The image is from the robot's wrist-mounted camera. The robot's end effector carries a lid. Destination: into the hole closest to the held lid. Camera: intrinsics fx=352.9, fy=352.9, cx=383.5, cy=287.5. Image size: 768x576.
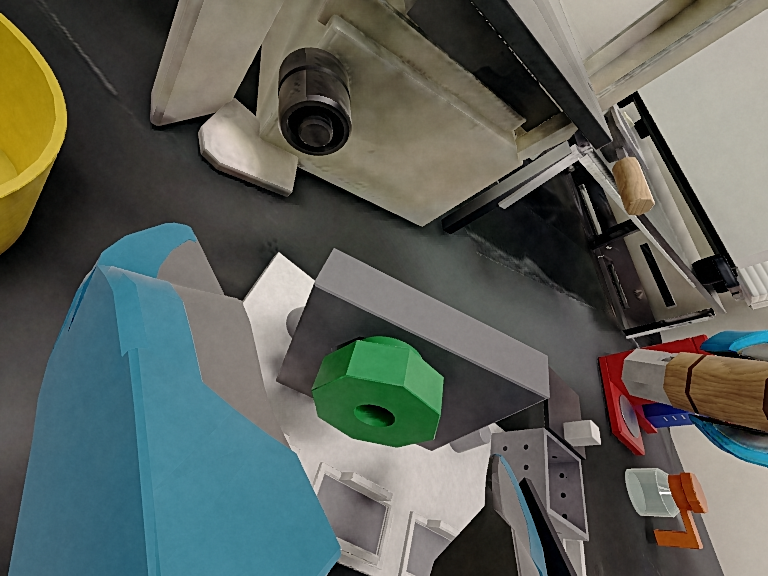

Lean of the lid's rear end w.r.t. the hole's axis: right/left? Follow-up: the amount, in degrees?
Right, 4°

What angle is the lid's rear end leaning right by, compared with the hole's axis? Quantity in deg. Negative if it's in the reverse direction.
+4

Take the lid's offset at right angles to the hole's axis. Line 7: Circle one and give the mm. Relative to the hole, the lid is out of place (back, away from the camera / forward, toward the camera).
Forward, toward the camera, 18 mm

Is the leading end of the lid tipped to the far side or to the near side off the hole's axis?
Far side

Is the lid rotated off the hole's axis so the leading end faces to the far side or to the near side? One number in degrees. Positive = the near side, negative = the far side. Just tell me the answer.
-5

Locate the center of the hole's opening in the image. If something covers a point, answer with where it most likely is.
(383, 372)

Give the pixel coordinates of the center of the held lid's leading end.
(386, 360)

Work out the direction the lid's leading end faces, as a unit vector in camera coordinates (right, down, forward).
[0.19, -0.66, 0.73]

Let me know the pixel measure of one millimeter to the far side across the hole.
1.1

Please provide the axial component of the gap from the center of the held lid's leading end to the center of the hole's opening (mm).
4 mm

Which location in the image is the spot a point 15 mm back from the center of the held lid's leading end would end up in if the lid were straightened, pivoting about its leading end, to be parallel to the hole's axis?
(375, 395)

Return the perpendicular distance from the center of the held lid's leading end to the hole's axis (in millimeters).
18 mm
